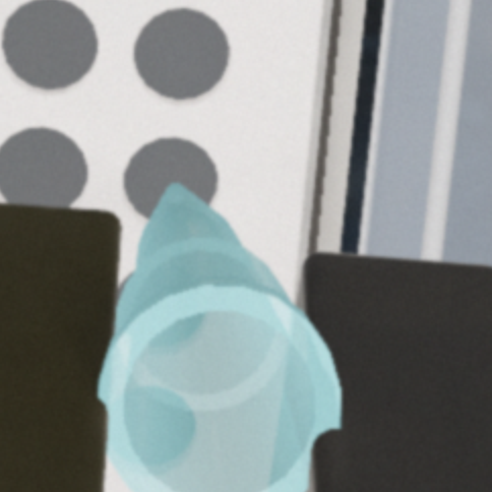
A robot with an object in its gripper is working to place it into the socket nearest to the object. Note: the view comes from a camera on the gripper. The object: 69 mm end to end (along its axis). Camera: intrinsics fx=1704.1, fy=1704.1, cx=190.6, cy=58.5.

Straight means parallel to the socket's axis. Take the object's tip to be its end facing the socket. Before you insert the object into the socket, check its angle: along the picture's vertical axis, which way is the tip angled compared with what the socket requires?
Down

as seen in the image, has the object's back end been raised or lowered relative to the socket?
it's been raised.
